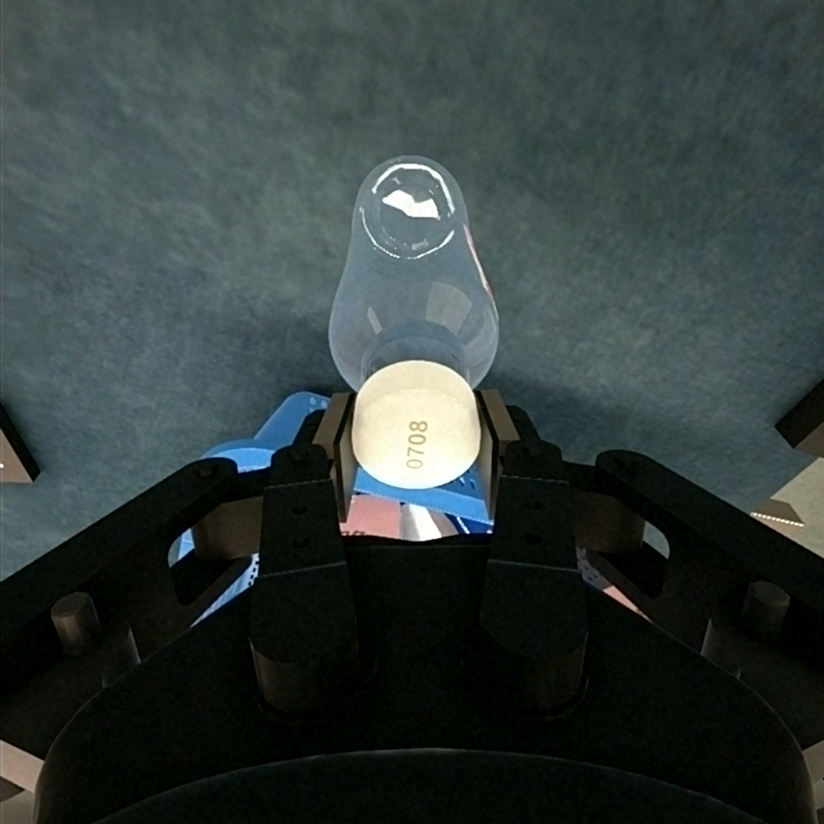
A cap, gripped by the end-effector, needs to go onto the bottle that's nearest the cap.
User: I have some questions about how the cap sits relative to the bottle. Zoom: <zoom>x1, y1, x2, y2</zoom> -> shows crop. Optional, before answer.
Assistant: <zoom>340, 290, 520, 470</zoom>
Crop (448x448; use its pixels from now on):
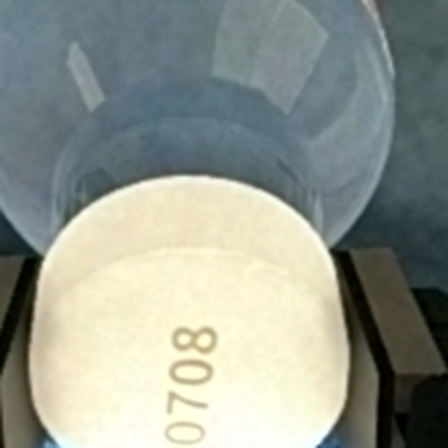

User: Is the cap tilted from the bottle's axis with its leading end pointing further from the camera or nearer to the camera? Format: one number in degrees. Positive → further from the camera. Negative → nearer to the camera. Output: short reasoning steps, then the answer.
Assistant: Leading end at (187, 296)
10 mm back along its center line: (188, 350)
If it were straight, that would be at (189, 350)
The difference has a component of 0.5 px nearer to the camera
At about 6.58 px/mm, that's 0.5 / 6.58 = 0.1 mm
Its tail end leans asin(0.1 / 10) = 1° that way, so its leading end points further from the camera
=> +1

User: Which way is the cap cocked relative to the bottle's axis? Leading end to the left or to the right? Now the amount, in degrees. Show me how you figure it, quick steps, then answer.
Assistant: Leading end at (187, 296)
10 mm back along its center line: (188, 350)
If it were straight, that would be at (189, 350)
The difference has a component of 0.4 px to the left
At about 8.73 px/mm, that's 0.4 / 8.73 = 0.0 mm
Its tail end leans asin(0.0 / 10) = 0° that way
=> 0°

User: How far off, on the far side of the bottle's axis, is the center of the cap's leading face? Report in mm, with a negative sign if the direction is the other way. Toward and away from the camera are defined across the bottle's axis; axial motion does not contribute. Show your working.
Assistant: Leading end at (187, 296), bottle at (188, 272)
Gap along the axis ≈ 1.6 mm
Pushed straight on, it lands at (187, 287)
Its miss has a component of 15.7 px further from the camera
Scale that way ≈ 6.52 px/mm
Offset = 15.7 / 6.52 = 2.4 mm
=> +2.4
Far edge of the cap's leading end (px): (191, 404)
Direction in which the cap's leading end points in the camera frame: [-0.01, -0.62, 0.78]
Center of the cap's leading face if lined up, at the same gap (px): (188, 280)
